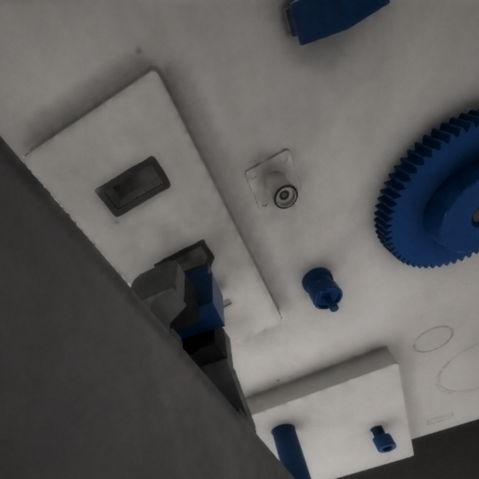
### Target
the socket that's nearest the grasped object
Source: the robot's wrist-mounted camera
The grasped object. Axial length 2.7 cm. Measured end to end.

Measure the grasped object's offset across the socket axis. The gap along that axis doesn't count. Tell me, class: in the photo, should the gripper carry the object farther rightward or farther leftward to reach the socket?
It should carry it farther leftward.

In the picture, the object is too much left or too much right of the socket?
Too much right

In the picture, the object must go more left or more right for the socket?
More left

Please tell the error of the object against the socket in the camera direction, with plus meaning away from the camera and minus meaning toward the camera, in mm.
+2.7 mm

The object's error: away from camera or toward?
Away from the camera.

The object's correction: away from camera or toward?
Toward the camera.

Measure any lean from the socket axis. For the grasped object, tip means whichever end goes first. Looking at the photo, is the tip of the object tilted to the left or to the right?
To the right.

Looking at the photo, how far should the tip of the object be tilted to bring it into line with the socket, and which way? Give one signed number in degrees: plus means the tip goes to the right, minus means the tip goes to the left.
-5°
